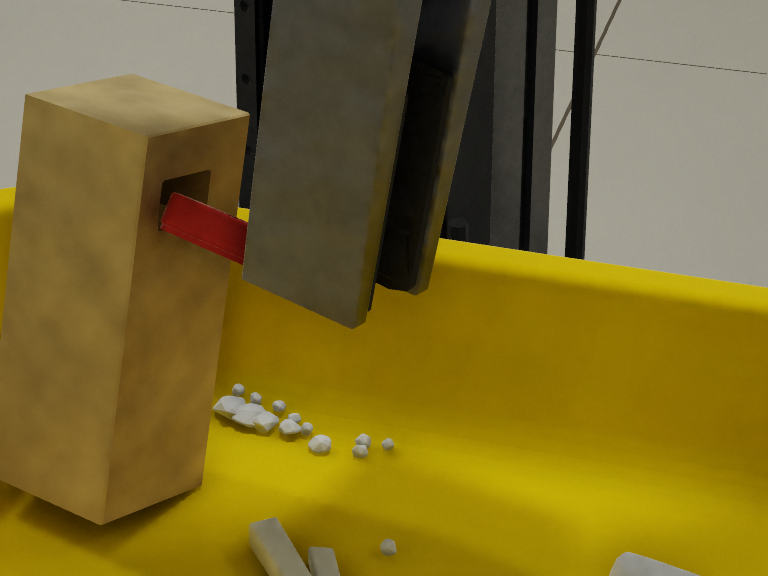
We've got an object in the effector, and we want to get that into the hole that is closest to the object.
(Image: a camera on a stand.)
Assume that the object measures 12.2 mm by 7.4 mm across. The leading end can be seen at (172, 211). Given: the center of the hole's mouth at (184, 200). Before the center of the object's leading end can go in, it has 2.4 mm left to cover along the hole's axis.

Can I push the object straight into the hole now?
No. Tilt the object's rear end 3 deg toward the top of the picture, pivoting on its leading end. Roll it 22 deg counterclockwise, as seen from its rear end. Shift the object 3 mm toward the top of the picture and 6 mm to the far side. Then push it straight in.
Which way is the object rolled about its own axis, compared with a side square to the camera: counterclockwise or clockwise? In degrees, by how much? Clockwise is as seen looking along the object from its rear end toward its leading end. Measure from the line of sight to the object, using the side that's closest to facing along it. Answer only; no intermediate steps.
2 deg counterclockwise
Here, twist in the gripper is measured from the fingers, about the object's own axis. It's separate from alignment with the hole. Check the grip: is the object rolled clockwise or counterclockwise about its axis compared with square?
clockwise
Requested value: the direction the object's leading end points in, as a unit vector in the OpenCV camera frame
[-0.81, -0.35, 0.48]
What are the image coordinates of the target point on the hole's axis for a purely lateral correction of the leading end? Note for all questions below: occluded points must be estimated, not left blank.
(193, 203)
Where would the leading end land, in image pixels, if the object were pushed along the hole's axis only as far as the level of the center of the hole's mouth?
(162, 208)
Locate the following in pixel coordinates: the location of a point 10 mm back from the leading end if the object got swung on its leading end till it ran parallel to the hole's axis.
(213, 226)
